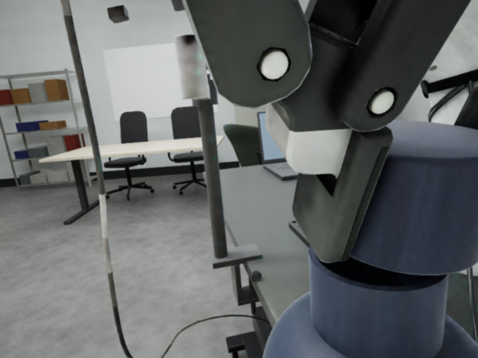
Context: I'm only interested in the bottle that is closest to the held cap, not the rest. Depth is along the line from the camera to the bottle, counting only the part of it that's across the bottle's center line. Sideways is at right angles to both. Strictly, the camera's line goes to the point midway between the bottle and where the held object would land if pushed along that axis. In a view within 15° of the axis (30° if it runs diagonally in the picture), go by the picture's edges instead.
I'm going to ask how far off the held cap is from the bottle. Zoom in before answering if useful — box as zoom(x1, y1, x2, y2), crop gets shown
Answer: zoom(218, 80, 478, 340)
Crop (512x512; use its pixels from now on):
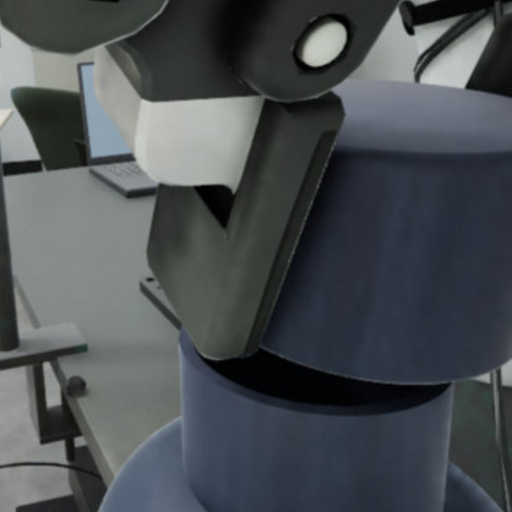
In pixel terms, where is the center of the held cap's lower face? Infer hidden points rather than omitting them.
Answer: (343, 294)
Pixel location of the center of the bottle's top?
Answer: (306, 341)
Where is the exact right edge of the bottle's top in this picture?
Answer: (455, 359)
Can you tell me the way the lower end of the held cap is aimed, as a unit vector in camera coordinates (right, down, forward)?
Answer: [0.03, 0.93, 0.36]
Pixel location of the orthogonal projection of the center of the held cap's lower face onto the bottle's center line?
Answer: (306, 304)
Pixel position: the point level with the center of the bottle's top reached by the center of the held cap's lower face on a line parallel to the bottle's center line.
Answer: (341, 330)
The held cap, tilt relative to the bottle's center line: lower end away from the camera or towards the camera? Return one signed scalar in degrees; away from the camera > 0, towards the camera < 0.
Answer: 5
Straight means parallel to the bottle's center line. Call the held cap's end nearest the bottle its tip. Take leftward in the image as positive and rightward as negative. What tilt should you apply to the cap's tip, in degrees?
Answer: -6°
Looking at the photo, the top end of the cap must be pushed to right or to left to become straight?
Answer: left
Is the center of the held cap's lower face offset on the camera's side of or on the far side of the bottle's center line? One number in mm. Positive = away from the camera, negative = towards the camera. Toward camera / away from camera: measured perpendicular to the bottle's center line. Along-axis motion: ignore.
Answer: 4.7
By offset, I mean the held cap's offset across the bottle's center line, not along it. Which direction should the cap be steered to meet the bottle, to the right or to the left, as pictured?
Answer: It should be steered to the left.
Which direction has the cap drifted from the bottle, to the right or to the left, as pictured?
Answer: It has drifted to the right.
